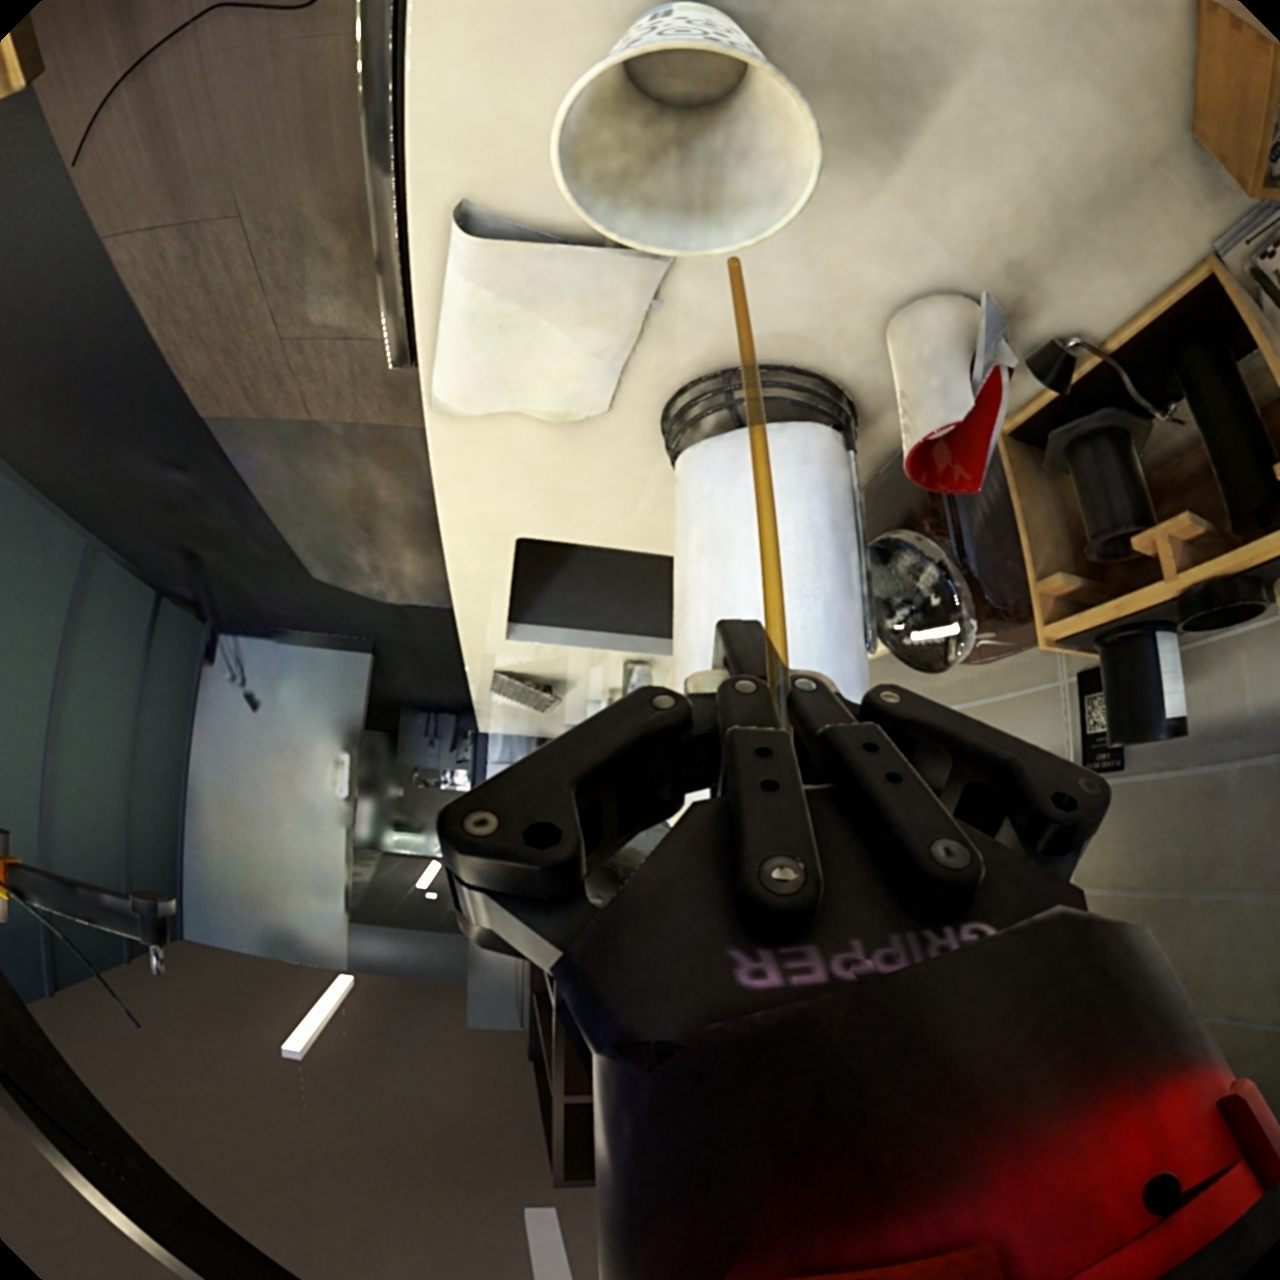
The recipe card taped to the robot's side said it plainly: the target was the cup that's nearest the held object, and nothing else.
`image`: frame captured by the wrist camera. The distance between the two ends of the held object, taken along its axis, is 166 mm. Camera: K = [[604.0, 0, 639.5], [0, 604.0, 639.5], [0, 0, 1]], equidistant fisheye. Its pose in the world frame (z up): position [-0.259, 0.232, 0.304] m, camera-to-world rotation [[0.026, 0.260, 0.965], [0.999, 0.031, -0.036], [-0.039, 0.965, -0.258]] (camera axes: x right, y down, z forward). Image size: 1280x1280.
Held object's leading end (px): (733, 260)
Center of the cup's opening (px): (688, 160)
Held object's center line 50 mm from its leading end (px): (747, 355)
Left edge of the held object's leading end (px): (726, 260)
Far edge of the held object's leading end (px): (733, 266)
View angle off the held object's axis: 35°
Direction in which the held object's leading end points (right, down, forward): [0.01, -0.94, 0.34]
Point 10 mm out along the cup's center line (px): (688, 174)
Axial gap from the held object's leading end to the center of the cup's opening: 16 mm
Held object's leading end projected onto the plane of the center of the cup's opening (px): (731, 233)

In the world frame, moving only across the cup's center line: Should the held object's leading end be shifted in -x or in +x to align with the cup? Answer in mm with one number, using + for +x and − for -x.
-32

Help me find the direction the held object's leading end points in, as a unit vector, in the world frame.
[0.08, -0.03, -1.00]

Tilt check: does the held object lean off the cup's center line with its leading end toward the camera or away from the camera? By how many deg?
Away, 4°

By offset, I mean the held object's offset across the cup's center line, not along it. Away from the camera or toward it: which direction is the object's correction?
Toward the camera.

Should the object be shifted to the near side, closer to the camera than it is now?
Yes

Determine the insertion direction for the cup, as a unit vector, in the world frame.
[0.00, 0.00, -1.00]
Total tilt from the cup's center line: 5°
